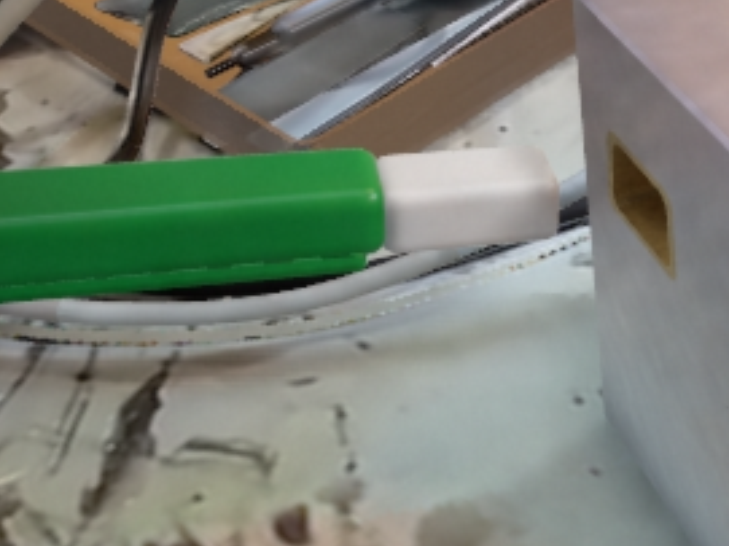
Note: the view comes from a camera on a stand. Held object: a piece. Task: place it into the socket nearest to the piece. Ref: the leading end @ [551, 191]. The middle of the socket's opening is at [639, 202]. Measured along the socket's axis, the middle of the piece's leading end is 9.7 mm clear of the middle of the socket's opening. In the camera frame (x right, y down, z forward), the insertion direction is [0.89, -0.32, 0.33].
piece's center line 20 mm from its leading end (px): [350, 207]
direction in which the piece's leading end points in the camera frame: [0.97, -0.08, 0.25]
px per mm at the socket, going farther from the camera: 3.2
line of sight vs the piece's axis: 79°
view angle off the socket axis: 70°
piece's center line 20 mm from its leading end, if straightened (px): [363, 256]
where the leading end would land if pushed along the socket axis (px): [637, 161]

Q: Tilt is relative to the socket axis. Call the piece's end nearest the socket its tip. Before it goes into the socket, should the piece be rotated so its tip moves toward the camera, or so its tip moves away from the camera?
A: It should be rotated so its tip moves away from the camera.

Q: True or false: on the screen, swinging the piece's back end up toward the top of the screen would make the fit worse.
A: True

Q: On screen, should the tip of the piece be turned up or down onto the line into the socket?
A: up

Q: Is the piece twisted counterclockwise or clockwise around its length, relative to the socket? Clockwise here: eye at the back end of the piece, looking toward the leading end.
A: counterclockwise

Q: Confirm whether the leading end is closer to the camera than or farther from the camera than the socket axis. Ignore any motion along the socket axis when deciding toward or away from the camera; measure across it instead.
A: closer

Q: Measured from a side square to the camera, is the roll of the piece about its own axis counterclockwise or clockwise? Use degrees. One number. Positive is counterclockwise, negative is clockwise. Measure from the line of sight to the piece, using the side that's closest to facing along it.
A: -28
